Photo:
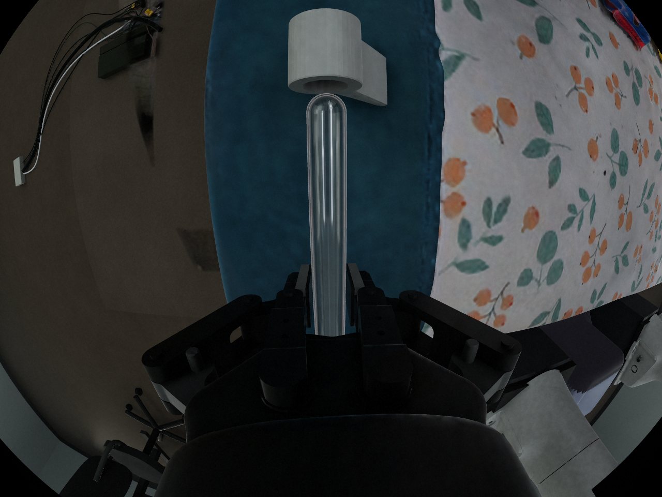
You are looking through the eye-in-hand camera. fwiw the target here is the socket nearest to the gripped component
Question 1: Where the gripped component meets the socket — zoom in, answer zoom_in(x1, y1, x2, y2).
zoom_in(240, 40, 460, 260)
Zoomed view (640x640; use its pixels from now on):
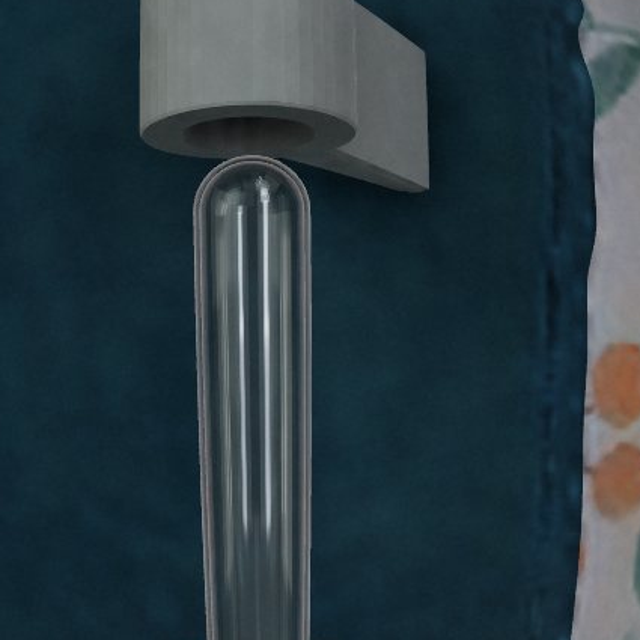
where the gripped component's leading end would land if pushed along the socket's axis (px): (250, 123)
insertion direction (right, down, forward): [-0.01, -0.94, -0.34]
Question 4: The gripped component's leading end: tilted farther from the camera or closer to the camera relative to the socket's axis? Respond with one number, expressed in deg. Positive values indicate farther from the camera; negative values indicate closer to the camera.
-3.0
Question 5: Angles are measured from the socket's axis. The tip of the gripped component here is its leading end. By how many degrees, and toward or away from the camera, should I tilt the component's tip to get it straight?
3.0 degrees, away from the camera.
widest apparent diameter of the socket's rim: 137 px
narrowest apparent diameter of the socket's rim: 35 px
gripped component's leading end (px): (251, 156)
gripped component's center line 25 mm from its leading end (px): (253, 297)
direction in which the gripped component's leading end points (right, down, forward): [-0.01, -0.92, -0.38]
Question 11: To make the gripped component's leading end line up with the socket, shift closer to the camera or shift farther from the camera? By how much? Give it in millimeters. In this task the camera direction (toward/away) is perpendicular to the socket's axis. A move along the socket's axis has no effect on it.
8 mm farther
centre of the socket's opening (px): (248, 135)
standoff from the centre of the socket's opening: 6 mm
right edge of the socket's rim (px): (317, 135)
